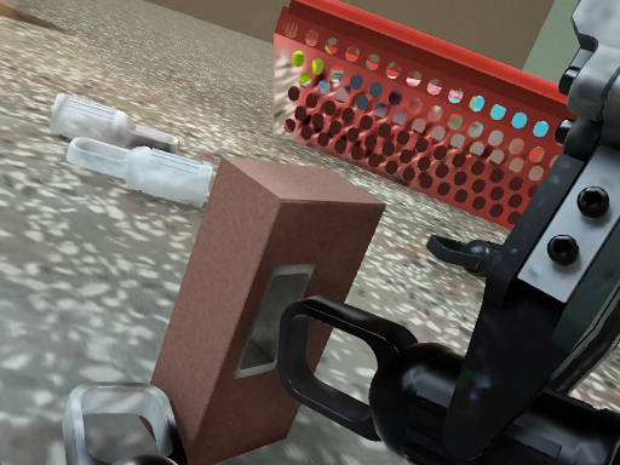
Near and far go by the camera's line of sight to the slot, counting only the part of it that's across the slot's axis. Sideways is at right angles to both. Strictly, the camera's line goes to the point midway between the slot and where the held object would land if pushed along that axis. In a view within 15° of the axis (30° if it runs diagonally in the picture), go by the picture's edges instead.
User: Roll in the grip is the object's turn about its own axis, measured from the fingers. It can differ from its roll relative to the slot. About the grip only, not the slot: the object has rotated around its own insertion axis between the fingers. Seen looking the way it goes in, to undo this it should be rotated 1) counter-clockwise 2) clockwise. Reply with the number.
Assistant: 2
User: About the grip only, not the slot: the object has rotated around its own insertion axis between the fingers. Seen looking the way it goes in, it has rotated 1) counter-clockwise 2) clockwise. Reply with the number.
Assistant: 1
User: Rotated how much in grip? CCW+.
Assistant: +27°
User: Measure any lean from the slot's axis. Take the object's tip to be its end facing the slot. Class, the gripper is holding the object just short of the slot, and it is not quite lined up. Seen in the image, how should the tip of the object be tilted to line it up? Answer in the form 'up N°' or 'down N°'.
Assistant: up 14°
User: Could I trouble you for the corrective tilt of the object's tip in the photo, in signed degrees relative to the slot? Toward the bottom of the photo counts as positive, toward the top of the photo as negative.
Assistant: -14°
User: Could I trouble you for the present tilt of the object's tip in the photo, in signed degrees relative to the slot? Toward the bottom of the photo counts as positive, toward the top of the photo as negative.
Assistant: +14°
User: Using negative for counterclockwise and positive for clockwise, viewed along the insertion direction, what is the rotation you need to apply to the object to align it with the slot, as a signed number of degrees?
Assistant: +7°
